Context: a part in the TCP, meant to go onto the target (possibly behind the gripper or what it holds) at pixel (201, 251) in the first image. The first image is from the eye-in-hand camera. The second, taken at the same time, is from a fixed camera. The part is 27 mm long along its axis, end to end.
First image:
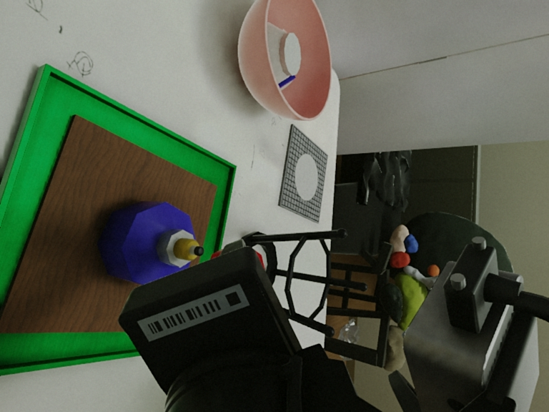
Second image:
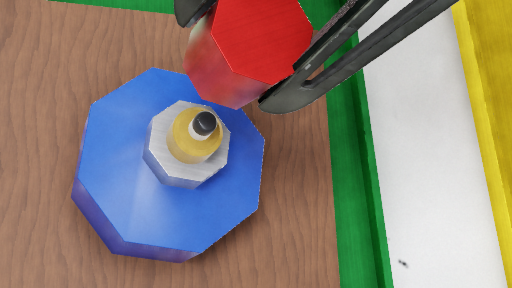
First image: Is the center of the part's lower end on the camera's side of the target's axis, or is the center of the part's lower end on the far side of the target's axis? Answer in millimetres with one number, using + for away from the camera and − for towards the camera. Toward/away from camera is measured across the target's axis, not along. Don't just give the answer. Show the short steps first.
The first image: leading end at (220, 268), target at (201, 251)
The second image: leading end at (228, 62), target at (206, 120)
Let g be the gap along the axis, d the offset away from the first image's camera, and s the offset downward in the first image
s ≈ 9.3 mm
In the first image it looks 14.4 mm out along the axis: 0.69 g + 0.72 d - 0.02 s = 14.4
In the second image it looks 15.7 mm out along the axis: 0.39 g - 0.61 d + 0.69 s = 15.7
Solving: g = 22.2 mm, d = -1.0 mm
Answer: -1.0

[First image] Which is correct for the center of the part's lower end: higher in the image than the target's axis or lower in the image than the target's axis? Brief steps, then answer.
Leading end at (220, 268), target at (201, 251)
Gap along the axis ≈ 22.2 mm
Pushed straight on, it lands at (197, 264)
Its miss has a component of 13.4 px down in the image
Scale that way ≈ 1.44 px/mm
Offset = 13.4 / 1.44 = 9.3 mm
Answer: Lower

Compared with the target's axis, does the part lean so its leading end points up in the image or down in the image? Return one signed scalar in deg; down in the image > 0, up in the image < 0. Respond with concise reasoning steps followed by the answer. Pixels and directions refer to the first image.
Leading end at (220, 268)
10 mm back along its center line: (232, 268)
If it were straight, that would be at (232, 270)
The difference has a component of 1.7 px up in the image
At about 1.58 px/mm, that's 1.7 / 1.58 = 1.1 mm
Its rear end leans asin(1.1 / 10) = 6° that way, so its leading end points down in the image
Answer: 6
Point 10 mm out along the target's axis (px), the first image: (211, 252)
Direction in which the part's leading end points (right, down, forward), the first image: [-0.83, 0.08, 0.55]
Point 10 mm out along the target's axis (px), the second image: (215, 110)
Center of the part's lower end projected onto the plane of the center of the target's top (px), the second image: (207, 91)

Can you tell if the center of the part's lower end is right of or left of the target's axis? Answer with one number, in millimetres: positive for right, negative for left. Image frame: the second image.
0.1

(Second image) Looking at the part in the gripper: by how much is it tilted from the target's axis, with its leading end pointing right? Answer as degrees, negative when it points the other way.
-1
